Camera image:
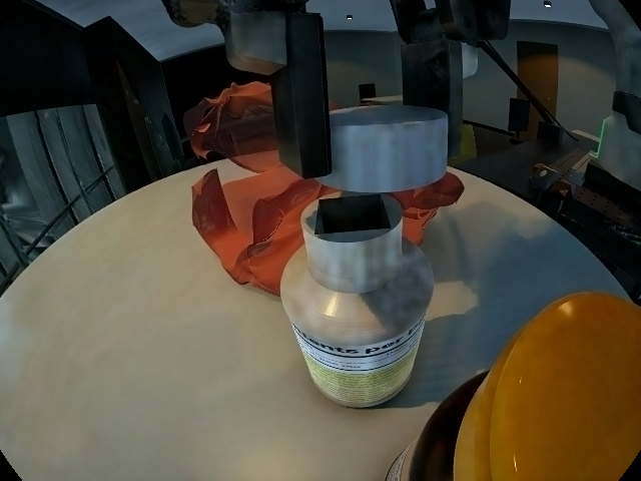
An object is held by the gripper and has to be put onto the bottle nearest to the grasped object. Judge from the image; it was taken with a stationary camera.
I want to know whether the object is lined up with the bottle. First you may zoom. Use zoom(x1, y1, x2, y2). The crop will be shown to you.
zoom(250, 80, 500, 330)
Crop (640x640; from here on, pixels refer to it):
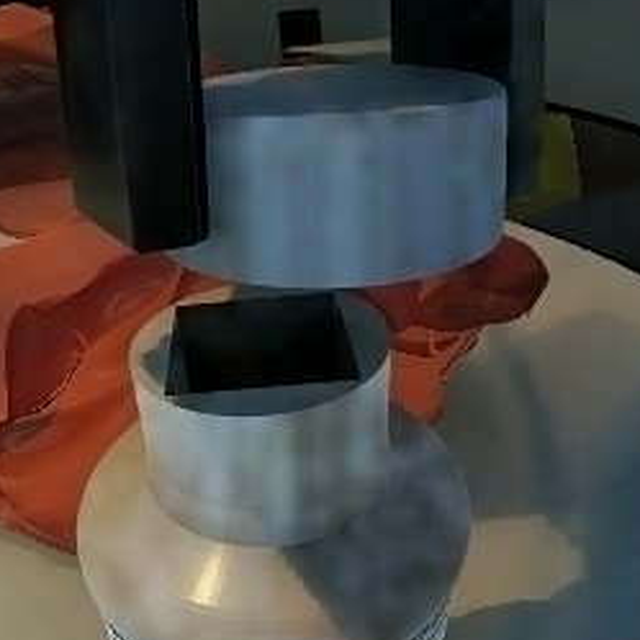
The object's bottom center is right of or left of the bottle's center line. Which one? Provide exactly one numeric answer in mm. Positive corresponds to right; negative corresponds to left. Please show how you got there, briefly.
Bottom at [330, 217], bottle at [258, 338]
Gap along the axis ≈ 12.8 mm
Pushed straight on, it lands at [334, 315]
Its miss has a component of 76.9 px right
Scale that way ≈ 8.28 px/mm
Offset = 76.9 / 8.28 = 9.3 mm
=> 9.3
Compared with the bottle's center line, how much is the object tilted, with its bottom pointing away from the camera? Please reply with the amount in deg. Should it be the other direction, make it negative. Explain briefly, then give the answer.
If it were straight, the object would be seen about 70° from end-on
It's seen about 71° from end-on
Its upper end leans 71 - 70 = 1° farther from the camera, so its bottom points closer to the camera
=> -1
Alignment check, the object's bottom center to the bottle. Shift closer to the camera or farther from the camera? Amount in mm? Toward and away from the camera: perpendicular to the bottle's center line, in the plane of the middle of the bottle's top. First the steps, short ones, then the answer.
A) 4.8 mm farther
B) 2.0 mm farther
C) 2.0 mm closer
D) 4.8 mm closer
Bottom at [330, 217], bottle at [258, 338]
Gap along the axis ≈ 12.8 mm
Pushed straight on, it lands at [334, 315]
Its miss has a component of 19.2 px farther from the camera
Scale that way ≈ 4.04 px/mm
Offset = 19.2 / 4.04 = 4.8 mm
=> D
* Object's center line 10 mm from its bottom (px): [324, 132]
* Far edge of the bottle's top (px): [260, 281]
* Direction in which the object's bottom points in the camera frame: [0.14, 0.82, 0.56]
